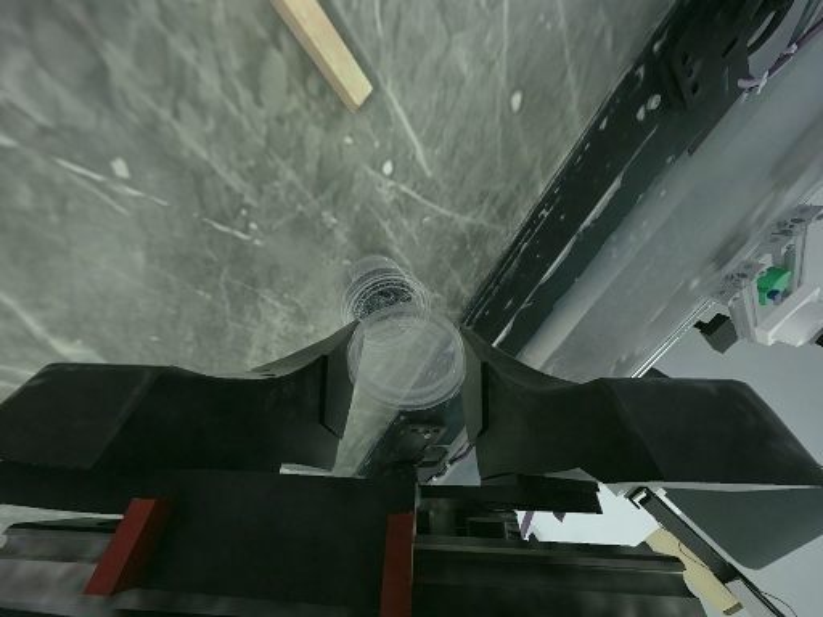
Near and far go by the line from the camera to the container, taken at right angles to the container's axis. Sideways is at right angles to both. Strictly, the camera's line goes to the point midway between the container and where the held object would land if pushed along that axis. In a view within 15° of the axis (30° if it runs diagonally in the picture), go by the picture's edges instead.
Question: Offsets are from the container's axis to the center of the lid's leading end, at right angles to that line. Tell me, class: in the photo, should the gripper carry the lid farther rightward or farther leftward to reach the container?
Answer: It should carry it farther rightward.
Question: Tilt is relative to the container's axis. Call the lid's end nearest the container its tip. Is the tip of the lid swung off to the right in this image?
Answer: Yes.
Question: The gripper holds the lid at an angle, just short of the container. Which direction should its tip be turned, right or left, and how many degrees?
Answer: Left, 20 degrees
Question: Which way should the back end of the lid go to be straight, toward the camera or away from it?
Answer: Away from the camera, by 11°.
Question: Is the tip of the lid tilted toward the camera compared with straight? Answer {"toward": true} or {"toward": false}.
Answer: {"toward": false}
